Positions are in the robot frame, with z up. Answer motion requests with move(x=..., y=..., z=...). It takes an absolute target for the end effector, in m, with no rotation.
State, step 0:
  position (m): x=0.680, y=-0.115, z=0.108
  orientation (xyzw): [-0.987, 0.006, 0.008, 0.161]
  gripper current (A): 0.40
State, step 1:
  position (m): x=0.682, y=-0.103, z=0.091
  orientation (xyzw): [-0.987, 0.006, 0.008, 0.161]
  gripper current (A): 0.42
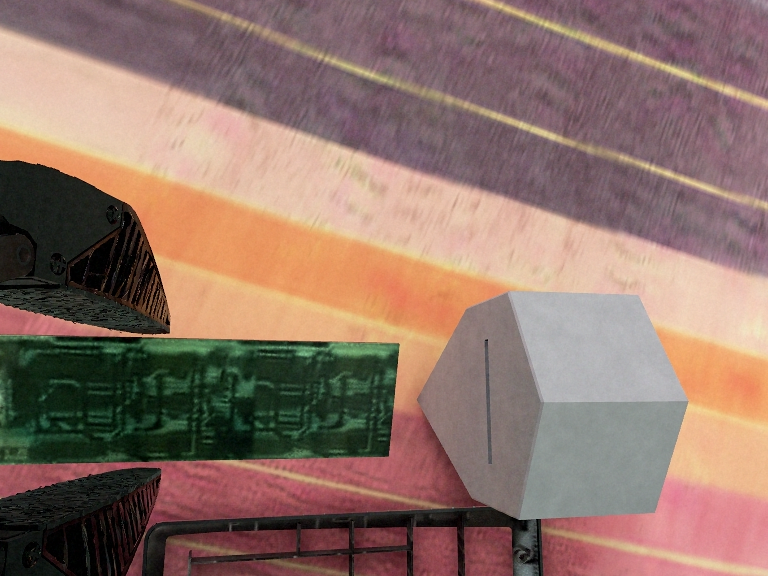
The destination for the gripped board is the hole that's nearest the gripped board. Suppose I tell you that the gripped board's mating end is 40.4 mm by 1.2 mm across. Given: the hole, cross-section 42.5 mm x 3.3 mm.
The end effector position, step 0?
x=0.680, y=-0.115, z=0.108
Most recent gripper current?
0.42 A
